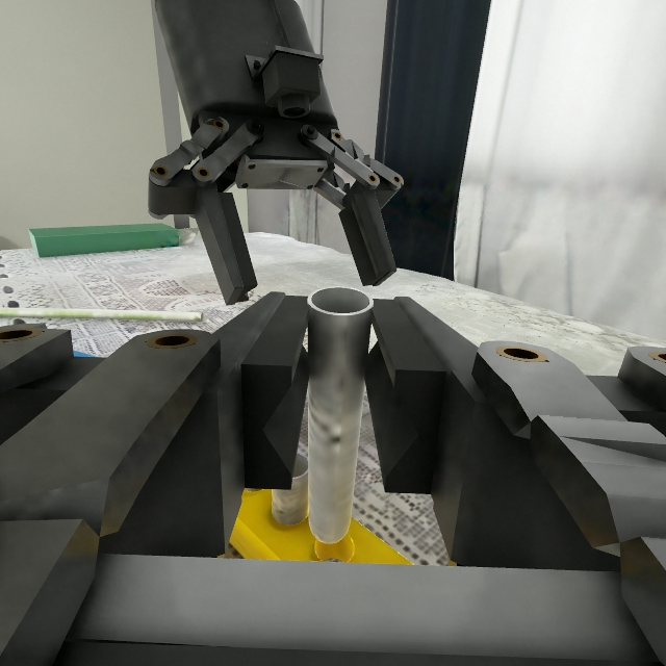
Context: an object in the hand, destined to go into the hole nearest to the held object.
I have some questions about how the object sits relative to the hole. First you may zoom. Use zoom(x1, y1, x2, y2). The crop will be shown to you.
zoom(170, 370, 440, 640)
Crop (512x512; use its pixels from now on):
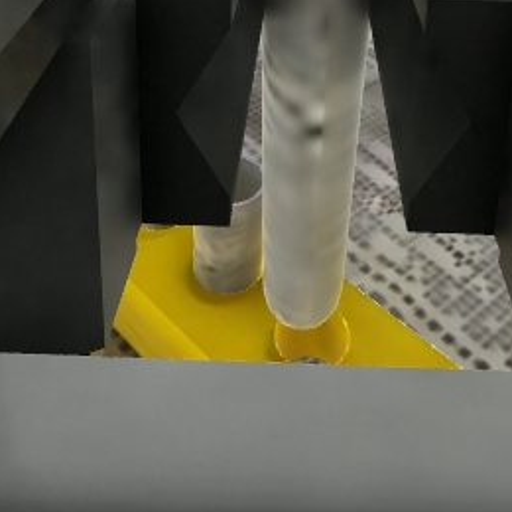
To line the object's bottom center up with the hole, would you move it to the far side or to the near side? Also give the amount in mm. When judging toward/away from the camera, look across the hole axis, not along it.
far side, 7 mm
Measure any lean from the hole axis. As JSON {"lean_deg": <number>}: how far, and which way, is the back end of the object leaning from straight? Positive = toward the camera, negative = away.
{"lean_deg": 8.0}
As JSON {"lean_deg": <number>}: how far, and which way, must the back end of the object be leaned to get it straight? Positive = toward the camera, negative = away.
{"lean_deg": -8.0}
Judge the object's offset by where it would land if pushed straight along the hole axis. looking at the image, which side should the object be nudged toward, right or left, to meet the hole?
right
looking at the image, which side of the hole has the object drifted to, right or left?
left
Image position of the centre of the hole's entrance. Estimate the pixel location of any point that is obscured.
(312, 334)
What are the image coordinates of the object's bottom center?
(301, 301)
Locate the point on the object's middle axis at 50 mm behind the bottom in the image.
(310, 122)
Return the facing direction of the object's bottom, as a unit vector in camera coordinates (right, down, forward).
[-0.04, 0.86, 0.51]
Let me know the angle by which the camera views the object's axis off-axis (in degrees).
32.4°
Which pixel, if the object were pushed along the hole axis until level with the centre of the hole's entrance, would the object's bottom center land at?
(297, 362)
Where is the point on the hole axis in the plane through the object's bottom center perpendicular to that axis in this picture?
(316, 275)
